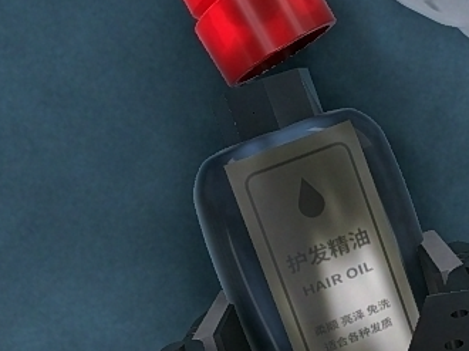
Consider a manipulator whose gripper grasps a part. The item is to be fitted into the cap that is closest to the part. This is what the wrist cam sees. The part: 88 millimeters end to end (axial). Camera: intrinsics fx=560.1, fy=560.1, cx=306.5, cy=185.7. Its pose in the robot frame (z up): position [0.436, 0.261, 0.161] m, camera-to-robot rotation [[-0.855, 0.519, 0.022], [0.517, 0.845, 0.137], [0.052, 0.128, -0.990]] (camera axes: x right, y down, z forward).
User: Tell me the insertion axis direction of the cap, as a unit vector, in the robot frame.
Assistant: [0.00, -1.00, -0.02]

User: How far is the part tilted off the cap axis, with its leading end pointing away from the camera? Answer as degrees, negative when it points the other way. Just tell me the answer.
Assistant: +1

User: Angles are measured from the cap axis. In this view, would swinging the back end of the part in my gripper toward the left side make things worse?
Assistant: Yes

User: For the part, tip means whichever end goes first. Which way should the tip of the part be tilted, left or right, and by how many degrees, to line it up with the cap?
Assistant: Left, 11 degrees

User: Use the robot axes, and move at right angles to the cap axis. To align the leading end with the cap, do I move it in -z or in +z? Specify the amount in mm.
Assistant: Can't tell exactly from this view: somewhere between 8.0 mm -z and 6.0 mm +z. I'd look again from closer, or from another side.

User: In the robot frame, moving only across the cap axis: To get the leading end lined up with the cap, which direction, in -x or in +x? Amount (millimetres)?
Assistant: -x, 9.1 mm

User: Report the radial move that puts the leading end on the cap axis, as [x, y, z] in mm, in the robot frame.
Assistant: [-9.1, 0.0, -0.2]

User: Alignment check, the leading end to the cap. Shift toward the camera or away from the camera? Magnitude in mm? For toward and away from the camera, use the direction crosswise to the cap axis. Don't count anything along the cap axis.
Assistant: Unclear from this view: somewhere between 2.0 mm toward and 12.0 mm away. I'd look again from closer, or from another side.
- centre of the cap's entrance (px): (283, 54)
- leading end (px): (259, 84)
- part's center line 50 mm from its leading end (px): (325, 266)
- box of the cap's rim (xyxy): [237, 24, 329, 83]
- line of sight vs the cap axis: 84 degrees
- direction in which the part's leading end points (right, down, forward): [-0.34, -0.93, -0.11]
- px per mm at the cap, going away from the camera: 0.4
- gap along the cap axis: 3.2 mm
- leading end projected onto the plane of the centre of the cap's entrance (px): (252, 73)
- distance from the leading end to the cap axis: 9.1 mm
